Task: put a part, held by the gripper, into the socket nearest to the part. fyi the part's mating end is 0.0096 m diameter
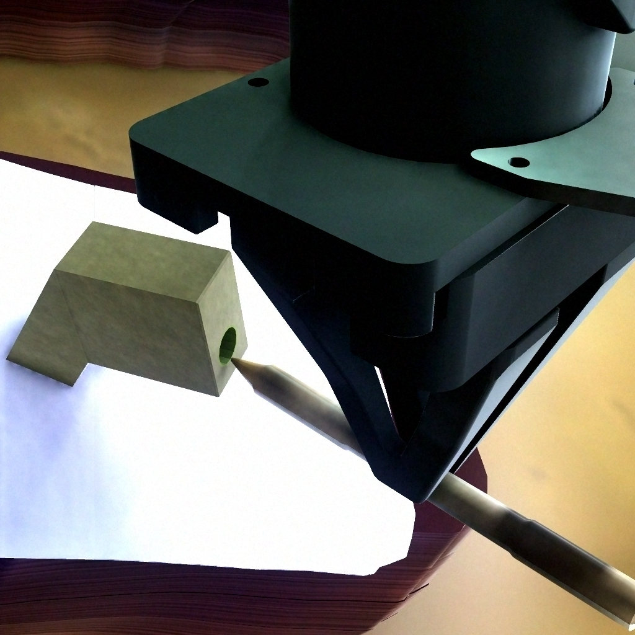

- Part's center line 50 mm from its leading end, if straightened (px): [401, 402]
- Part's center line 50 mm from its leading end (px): [369, 443]
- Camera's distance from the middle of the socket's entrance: 27.3 cm
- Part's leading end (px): [232, 359]
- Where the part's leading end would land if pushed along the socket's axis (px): [228, 358]

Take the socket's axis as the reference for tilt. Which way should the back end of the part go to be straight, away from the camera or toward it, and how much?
Away from the camera, 15 degrees.

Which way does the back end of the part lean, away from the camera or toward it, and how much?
Toward the camera, 15 degrees.
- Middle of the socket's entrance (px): [227, 346]
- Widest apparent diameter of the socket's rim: 38 px
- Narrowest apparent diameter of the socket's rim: 14 px
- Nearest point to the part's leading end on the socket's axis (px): [231, 346]

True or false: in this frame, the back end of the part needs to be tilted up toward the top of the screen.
True

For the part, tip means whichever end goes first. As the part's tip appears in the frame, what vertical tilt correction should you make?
Tip tilted down
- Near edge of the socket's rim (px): [220, 344]

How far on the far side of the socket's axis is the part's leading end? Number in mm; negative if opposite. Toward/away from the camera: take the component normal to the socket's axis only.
2.6
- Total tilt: 20°
